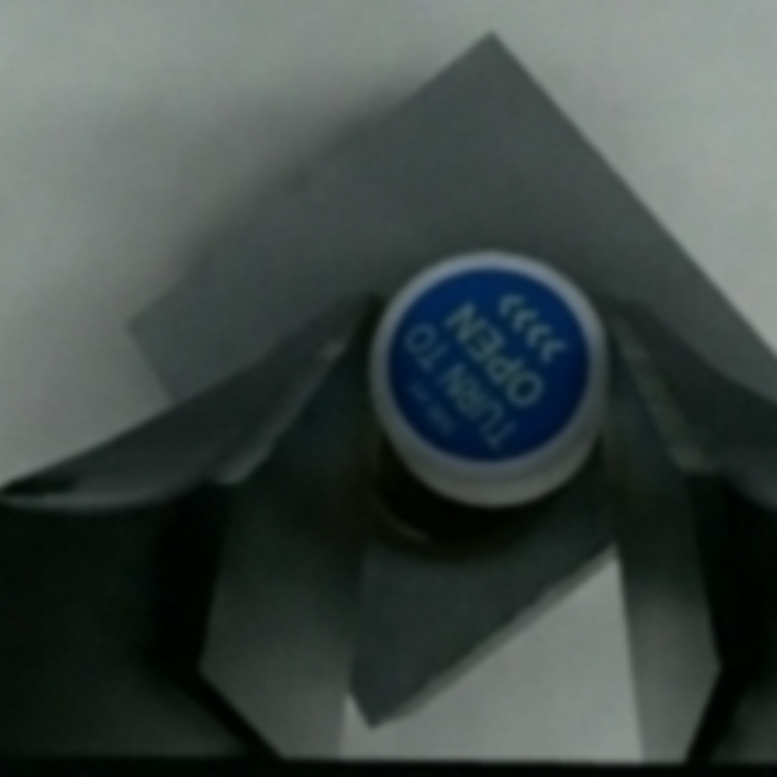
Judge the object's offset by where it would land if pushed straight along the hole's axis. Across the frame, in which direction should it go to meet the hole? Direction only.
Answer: left
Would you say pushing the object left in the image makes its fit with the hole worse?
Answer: No
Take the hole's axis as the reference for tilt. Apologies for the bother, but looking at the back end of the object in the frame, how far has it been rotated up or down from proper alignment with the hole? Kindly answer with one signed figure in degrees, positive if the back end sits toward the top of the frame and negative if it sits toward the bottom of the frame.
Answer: +4°
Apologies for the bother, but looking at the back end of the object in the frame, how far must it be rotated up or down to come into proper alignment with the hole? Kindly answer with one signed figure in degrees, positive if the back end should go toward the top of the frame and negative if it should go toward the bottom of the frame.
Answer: -4°
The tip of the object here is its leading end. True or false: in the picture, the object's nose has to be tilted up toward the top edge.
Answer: True
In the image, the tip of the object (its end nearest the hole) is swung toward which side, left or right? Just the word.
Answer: left
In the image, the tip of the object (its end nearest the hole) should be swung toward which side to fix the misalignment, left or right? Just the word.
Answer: right
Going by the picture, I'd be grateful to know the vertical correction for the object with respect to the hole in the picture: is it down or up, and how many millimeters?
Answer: Down, 2.0 mm
